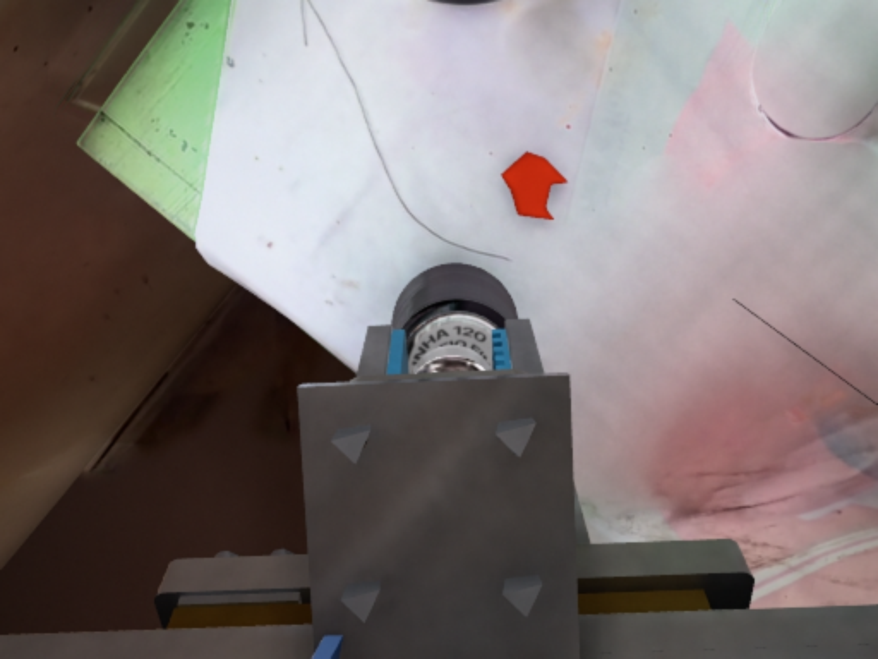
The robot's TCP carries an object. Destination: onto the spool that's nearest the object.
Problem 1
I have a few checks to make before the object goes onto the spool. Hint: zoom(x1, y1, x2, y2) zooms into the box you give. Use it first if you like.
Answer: zoom(330, 230, 560, 460)
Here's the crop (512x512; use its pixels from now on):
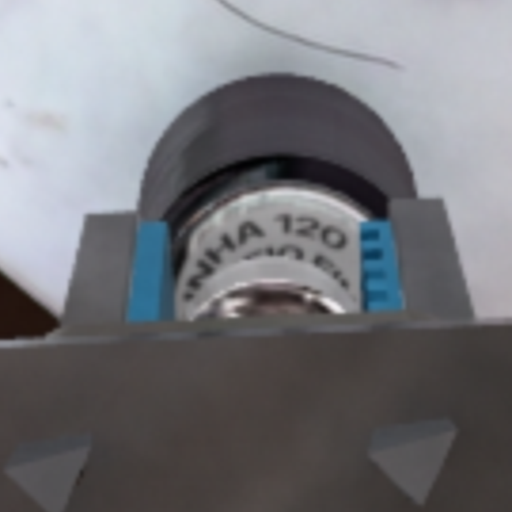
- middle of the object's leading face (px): [272, 343]
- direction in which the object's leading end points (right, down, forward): [0.02, -0.32, 0.95]
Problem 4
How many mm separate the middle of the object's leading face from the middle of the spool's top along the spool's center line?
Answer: Can't tell exactly from nearly end-on: probably 5 to 26 mm. A side view would settle it.
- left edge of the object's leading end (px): [178, 342]
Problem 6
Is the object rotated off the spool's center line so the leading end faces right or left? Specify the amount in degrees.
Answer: Unclear from this view: probably between 18 degrees left and 10 degrees right. A closer look or another angle would help.
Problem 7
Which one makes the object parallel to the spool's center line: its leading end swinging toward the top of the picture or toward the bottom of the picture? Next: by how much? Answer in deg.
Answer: Unclear from this view: somewhere between 11 degrees up and 17 degrees down. I'd look again from closer, or from another side.
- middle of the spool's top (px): [284, 318]
